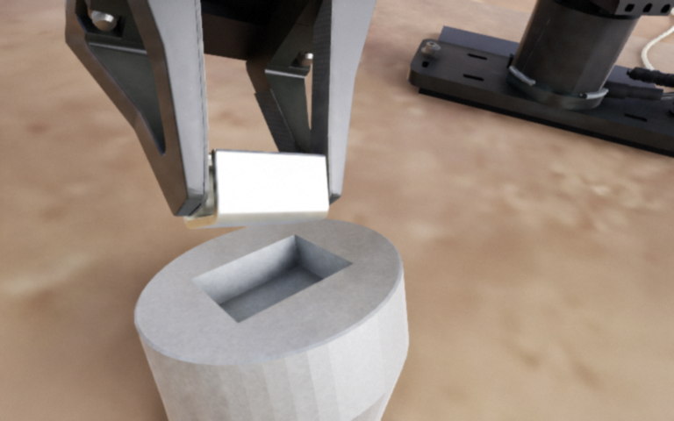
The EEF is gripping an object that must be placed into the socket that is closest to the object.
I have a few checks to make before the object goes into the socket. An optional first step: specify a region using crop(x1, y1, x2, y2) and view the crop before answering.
crop(100, 60, 440, 400)
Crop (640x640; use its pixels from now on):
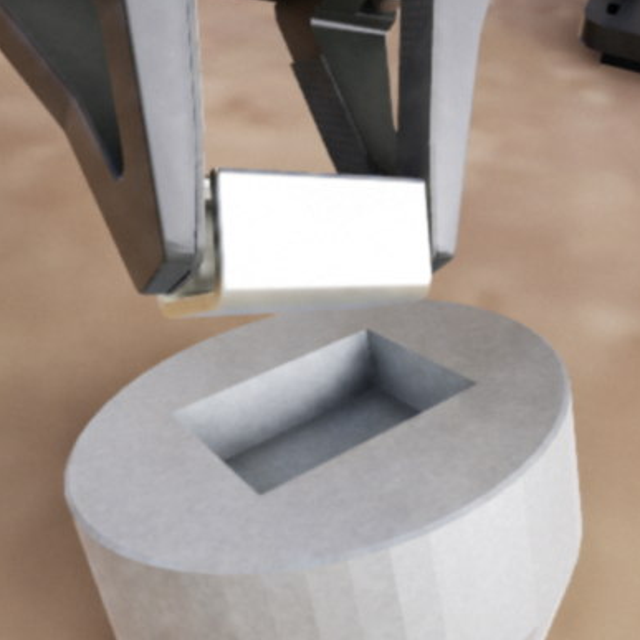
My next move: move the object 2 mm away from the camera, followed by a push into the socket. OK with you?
No. Tilt the object's back end 8 degrees left and 24 degrees toward the camera, pivoting on its leading end. Then make that move, and push it straight in.
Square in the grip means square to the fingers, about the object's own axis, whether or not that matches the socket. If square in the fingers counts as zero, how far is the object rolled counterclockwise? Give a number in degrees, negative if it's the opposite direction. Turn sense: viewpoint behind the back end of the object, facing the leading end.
2
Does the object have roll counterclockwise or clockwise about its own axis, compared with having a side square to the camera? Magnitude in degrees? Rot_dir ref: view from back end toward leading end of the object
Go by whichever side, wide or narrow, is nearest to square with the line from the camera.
26 degrees counterclockwise
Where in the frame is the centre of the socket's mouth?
(322, 398)
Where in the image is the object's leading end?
(295, 309)
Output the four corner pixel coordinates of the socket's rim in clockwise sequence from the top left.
(170, 413), (366, 328), (478, 383), (259, 496)
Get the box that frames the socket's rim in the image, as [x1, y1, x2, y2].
[170, 328, 478, 496]
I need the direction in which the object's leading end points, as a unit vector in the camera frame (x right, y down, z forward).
[0.07, 1.00, -0.05]
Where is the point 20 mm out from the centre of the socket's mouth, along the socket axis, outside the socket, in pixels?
(297, 282)
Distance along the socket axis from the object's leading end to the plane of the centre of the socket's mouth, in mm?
17 mm
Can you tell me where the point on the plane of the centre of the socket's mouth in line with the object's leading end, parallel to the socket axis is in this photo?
(316, 407)
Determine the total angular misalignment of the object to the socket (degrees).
26
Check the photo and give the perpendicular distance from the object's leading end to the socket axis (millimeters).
3
